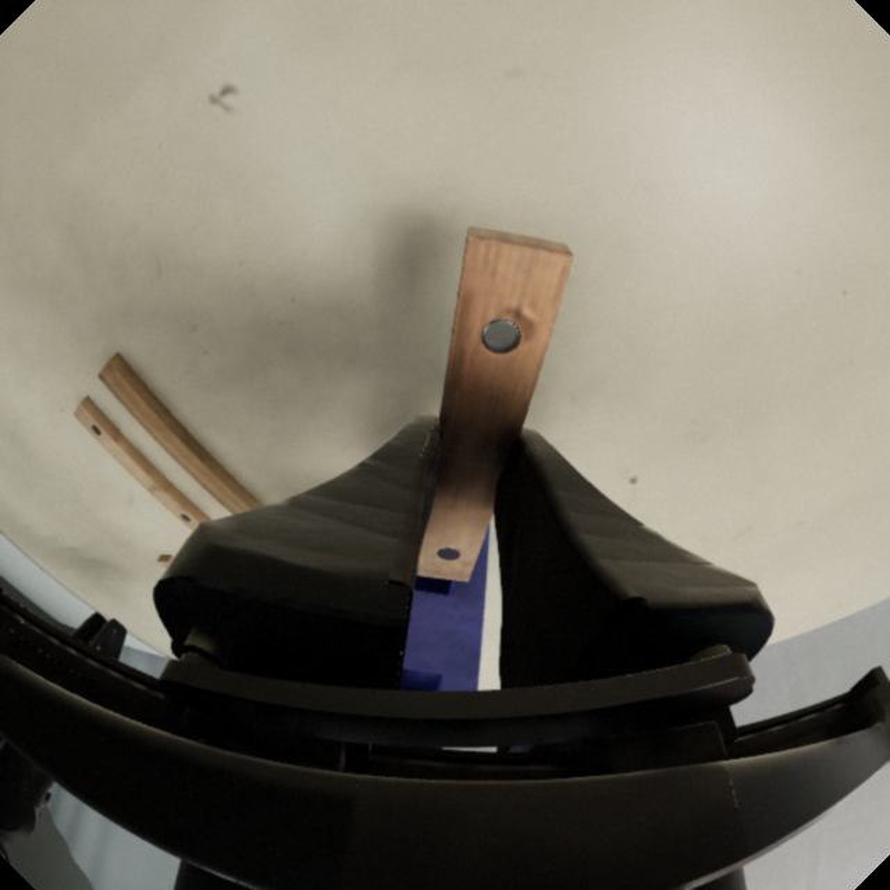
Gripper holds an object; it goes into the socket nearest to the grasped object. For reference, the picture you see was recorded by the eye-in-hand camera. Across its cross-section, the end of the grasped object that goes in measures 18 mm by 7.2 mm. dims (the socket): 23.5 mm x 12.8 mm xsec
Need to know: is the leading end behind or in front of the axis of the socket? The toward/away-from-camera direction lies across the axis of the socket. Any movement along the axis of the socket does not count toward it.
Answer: Behind
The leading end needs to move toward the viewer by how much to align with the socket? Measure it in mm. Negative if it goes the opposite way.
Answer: 2.1
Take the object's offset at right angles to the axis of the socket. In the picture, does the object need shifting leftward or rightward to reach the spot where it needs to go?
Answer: It needs shifting leftward.
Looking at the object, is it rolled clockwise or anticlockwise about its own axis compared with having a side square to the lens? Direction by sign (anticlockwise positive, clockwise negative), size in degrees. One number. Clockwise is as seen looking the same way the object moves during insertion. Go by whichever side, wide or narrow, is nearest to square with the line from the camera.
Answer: 7
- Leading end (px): (443, 570)
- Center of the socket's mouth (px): (421, 574)
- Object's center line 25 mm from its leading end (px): (452, 529)
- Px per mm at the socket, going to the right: 2.9
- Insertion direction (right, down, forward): [-0.11, 0.72, 0.69]
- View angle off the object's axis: 29°
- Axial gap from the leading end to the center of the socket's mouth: 2.1 mm
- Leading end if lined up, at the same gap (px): (421, 571)
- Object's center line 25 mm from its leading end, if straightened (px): (452, 529)
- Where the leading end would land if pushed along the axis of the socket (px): (442, 572)
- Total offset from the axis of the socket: 7.6 mm
